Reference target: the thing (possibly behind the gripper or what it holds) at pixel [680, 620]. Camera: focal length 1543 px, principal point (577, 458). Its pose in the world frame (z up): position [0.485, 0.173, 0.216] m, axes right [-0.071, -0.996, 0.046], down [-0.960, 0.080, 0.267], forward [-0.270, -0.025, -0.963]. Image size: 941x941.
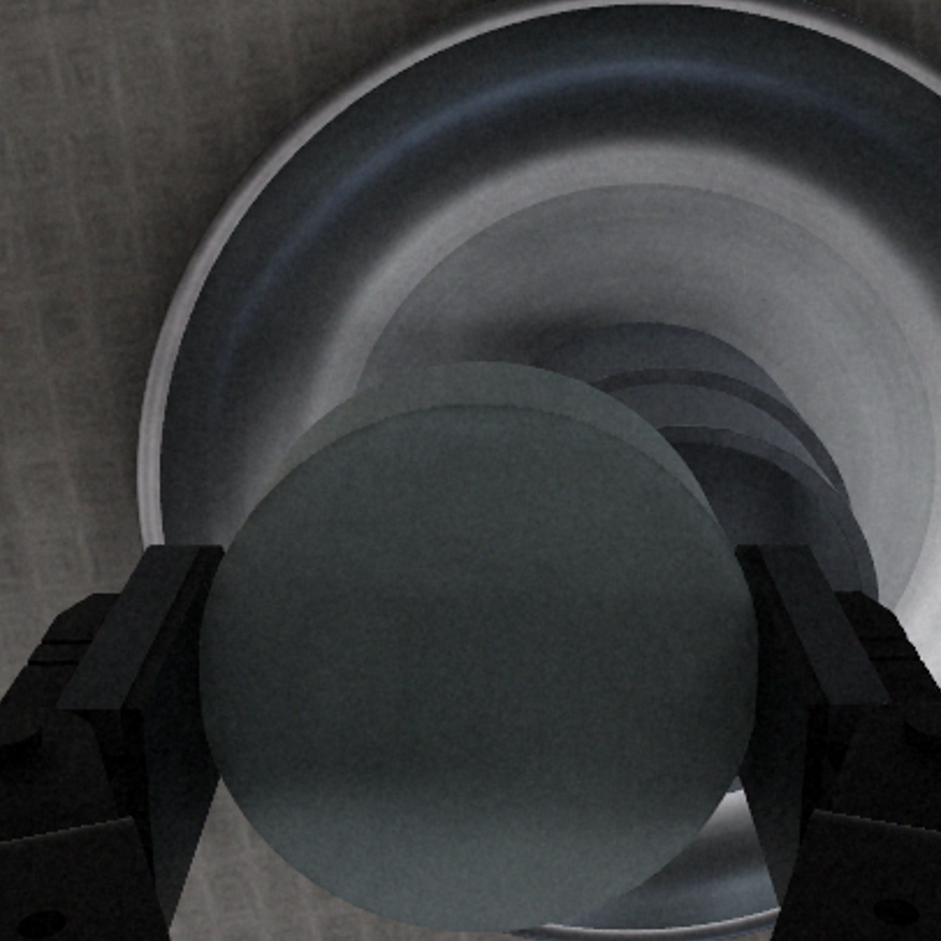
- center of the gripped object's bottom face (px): (483, 603)
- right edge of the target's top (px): (880, 592)
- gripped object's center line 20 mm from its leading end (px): (481, 674)
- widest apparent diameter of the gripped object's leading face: 493 px
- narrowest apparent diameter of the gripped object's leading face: 464 px
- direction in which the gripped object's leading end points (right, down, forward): [-0.05, -0.24, 0.97]
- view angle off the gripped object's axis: 19°
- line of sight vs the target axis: 22°
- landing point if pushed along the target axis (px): (484, 575)

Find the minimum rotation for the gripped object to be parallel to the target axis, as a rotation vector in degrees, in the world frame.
[-1, -2, 0]

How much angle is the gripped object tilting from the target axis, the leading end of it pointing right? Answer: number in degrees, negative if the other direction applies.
-1

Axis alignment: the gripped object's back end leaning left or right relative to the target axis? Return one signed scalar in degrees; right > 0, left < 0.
1

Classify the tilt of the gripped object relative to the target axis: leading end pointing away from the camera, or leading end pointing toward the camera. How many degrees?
away, 2°

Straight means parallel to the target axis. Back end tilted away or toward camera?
toward

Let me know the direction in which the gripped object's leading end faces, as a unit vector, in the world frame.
[-0.03, 0.01, -1.00]

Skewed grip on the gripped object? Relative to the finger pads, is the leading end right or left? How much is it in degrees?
0°

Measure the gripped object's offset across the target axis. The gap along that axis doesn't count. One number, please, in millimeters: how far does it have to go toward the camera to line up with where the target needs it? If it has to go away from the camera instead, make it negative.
-8.5 mm

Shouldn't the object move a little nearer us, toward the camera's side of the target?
No
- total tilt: 2°
